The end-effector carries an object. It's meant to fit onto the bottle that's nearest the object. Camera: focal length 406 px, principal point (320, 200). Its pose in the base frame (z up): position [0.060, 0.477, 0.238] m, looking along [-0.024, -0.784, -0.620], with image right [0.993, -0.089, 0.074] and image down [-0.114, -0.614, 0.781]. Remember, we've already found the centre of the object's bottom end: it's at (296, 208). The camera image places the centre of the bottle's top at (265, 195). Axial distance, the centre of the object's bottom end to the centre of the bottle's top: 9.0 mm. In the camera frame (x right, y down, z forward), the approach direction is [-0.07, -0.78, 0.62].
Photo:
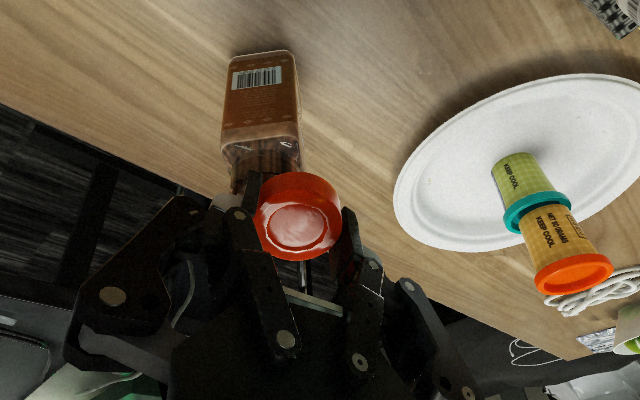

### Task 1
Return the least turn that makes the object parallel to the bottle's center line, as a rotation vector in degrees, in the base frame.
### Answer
[17, -1, 0]
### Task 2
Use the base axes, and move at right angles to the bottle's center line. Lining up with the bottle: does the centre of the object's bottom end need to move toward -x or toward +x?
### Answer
-x
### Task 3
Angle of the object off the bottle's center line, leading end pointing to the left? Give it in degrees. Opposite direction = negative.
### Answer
-1
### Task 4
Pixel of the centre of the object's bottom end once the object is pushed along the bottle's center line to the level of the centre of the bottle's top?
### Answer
(295, 194)
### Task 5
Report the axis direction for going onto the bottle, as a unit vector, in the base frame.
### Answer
[0.00, 0.00, -1.00]
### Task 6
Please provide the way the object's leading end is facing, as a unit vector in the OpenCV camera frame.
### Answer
[-0.06, -0.57, 0.82]
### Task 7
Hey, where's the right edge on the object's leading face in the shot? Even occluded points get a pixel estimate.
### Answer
(339, 208)
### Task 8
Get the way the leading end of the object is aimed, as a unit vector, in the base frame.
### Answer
[-0.02, -0.29, -0.96]
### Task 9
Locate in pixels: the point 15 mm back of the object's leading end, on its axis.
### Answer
(297, 226)
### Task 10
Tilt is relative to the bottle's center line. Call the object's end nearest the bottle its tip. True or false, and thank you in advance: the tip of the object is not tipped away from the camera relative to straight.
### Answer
False
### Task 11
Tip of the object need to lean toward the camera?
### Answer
Yes
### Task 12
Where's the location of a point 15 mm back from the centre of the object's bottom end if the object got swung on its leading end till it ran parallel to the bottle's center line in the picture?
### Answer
(297, 233)
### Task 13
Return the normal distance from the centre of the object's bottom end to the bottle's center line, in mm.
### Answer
15.8 mm
